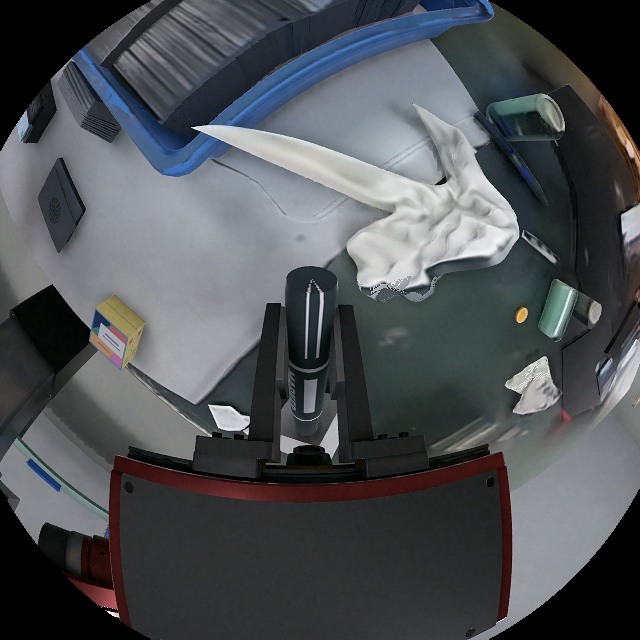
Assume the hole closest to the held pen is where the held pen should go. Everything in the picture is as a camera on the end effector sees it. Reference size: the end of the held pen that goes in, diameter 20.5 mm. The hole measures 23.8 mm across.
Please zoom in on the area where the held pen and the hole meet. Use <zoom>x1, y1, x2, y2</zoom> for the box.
<zoom>220, 320, 360, 460</zoom>
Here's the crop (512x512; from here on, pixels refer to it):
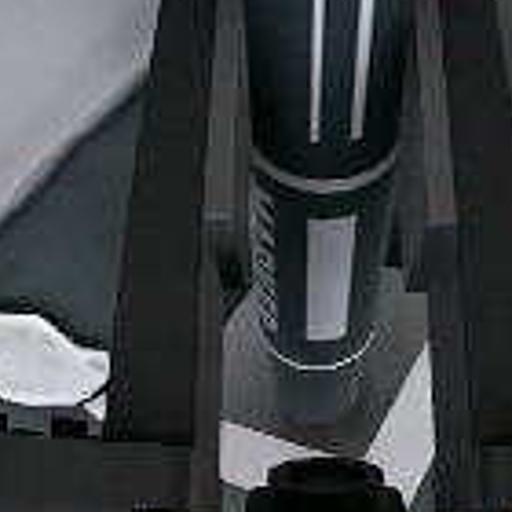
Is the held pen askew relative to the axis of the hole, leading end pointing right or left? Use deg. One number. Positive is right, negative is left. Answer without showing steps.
-10
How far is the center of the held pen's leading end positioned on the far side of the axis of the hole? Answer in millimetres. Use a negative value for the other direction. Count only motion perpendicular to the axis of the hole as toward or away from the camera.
-5.8
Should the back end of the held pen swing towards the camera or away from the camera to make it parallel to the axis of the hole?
away
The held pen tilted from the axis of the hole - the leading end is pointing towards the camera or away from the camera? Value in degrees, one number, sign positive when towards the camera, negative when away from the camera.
-19
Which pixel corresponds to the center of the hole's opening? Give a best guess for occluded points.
(324, 387)
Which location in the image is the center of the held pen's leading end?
(314, 384)
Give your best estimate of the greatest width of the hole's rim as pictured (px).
99 px
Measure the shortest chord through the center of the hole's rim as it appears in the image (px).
74 px
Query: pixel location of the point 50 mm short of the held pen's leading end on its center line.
(317, 275)
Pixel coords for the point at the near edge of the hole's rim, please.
(340, 423)
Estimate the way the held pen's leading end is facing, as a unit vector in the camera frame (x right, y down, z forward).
[-0.06, 0.74, 0.67]
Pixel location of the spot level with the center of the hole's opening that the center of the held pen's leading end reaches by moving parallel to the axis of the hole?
(324, 407)
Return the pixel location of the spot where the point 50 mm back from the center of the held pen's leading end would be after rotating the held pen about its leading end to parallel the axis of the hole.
(250, 228)
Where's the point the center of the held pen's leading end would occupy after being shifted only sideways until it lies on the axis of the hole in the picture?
(315, 364)
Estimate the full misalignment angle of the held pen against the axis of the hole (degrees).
21°
